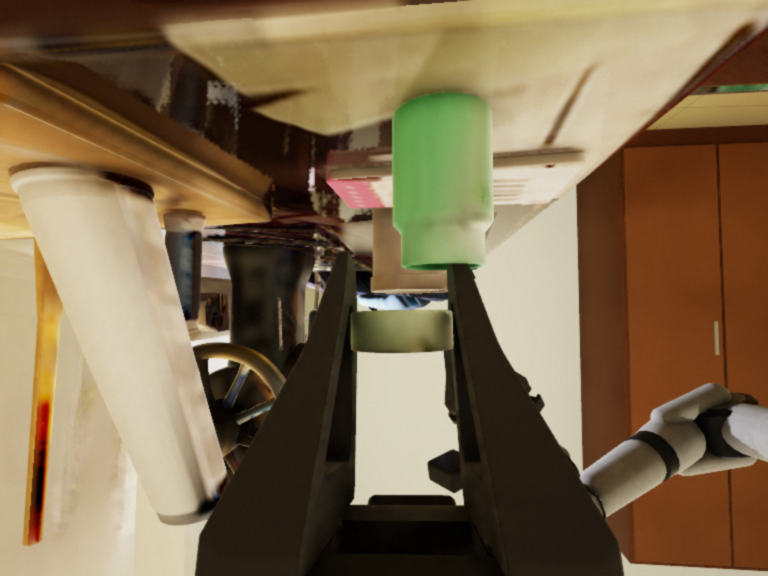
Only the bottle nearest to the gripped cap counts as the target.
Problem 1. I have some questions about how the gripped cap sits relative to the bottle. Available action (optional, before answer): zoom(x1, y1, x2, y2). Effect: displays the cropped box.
zoom(220, 140, 500, 420)
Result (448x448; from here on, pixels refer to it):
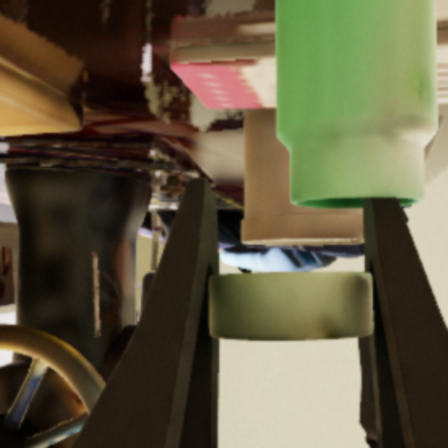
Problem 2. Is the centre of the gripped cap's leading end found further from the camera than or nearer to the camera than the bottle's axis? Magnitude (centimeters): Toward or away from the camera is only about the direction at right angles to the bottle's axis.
Can't tell exactly from this view: somewhere between 1.40 cm nearer and 0.20 cm nearer. I'd look again from closer, or from another side.
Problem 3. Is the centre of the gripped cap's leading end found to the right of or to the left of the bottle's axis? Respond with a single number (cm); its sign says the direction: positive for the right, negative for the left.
-1.23
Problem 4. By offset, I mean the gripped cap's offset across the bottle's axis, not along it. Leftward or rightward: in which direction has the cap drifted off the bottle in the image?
Leftward
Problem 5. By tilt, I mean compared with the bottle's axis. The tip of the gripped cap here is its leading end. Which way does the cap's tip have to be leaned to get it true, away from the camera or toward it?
Toward
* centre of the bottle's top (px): [356, 203]
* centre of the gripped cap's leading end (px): [289, 273]
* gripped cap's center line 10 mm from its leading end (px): [291, 329]
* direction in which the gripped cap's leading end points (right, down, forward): [-0.02, -1.00, 0.08]
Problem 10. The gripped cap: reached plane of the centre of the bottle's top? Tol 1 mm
no
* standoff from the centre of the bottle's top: 1.31 cm
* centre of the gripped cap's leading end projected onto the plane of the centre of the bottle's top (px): [289, 202]
